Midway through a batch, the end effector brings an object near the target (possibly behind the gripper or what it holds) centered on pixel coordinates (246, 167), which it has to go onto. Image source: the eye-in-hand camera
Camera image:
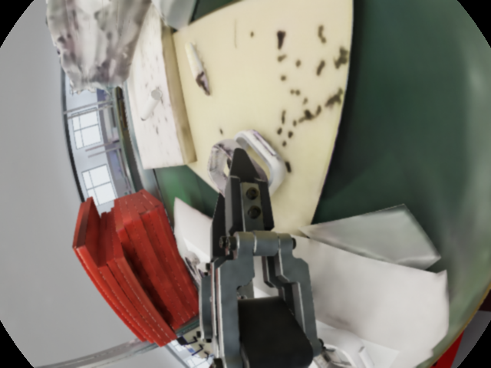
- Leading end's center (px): (239, 173)
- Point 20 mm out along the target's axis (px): (224, 175)
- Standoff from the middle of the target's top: 5 mm
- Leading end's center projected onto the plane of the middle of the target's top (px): (244, 171)
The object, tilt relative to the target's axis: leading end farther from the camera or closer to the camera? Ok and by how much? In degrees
Farther, 2 degrees
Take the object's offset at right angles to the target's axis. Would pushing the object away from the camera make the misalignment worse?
Yes
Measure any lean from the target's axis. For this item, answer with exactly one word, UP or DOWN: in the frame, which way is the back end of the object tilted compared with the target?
DOWN
